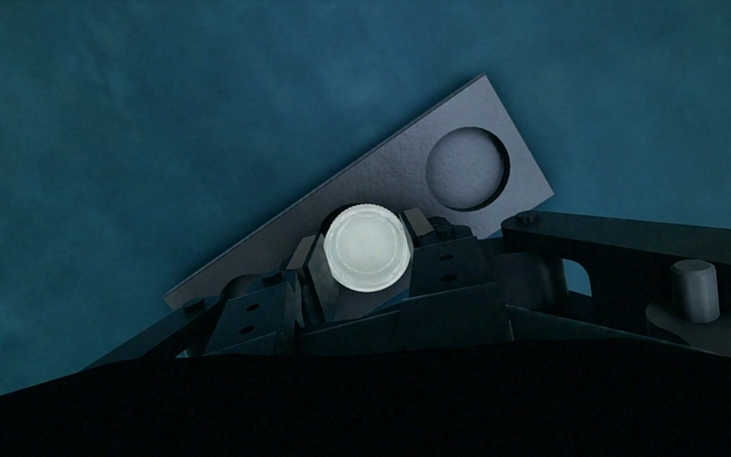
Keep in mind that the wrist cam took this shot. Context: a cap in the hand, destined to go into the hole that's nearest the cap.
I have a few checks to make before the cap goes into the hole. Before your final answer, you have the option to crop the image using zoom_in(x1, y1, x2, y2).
zoom_in(250, 110, 450, 310)
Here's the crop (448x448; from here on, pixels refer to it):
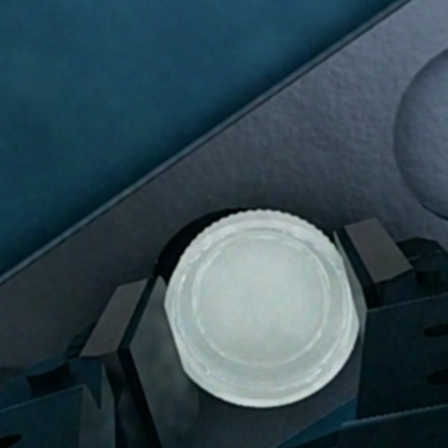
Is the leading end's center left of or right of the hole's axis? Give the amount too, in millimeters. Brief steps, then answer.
Leading end at (261, 296), hole at (241, 298)
Gap along the axis ≈ 0.7 mm
Pushed straight in, it lands at (261, 294)
Its miss has a component of 20.2 px right
Scale that way ≈ 6.1 px/mm
Offset = 20.2 / 6.1 = 3.3 mm
So: Right, 3.3 mm
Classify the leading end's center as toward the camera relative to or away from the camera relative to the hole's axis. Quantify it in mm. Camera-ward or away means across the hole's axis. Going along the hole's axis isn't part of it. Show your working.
Leading end at (261, 296), hole at (241, 298)
Gap along the axis ≈ 0.7 mm
Pushed straight in, it lands at (261, 294)
Its miss has a component of 3.4 px toward the camera
Scale that way ≈ 5.86 px/mm
Offset = 3.4 / 5.86 = 0.6 mm
So: Toward, 0.6 mm
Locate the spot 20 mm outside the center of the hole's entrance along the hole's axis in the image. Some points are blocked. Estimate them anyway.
(239, 337)
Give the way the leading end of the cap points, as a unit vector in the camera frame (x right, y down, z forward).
[-0.01, -0.24, 0.97]
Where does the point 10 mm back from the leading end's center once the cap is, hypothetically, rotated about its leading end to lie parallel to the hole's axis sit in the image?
(261, 314)
